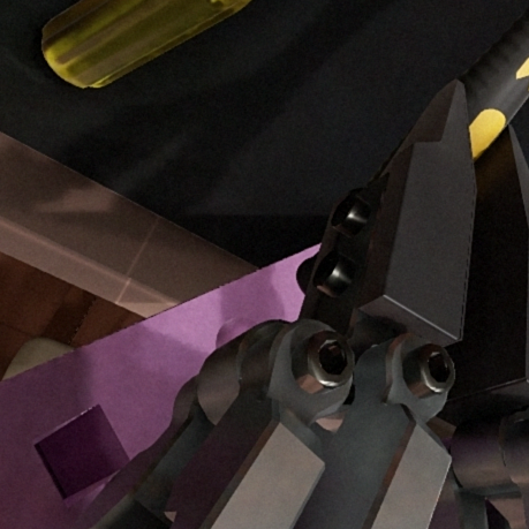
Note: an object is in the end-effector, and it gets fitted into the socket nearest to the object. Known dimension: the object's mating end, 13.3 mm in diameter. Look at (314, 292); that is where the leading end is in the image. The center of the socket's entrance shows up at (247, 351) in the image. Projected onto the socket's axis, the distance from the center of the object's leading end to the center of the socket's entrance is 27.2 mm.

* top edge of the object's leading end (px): (295, 273)
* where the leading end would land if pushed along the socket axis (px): (237, 338)
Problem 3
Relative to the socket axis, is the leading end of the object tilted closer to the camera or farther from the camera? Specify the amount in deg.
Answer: 11.4 degrees closer
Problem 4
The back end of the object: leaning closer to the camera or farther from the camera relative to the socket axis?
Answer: farther
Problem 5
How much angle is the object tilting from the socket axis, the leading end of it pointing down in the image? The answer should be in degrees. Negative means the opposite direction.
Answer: 16.2
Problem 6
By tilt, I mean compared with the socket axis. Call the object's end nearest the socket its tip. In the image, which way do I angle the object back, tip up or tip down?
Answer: Tip up
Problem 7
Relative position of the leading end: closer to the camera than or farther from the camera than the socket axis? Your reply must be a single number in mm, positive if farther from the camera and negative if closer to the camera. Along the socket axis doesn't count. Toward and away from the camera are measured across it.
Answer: -0.5
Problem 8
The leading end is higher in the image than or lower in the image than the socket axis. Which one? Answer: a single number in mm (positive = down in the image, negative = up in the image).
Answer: -3.9
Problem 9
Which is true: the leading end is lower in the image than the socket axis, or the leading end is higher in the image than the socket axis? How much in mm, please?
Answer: 3.9 mm higher
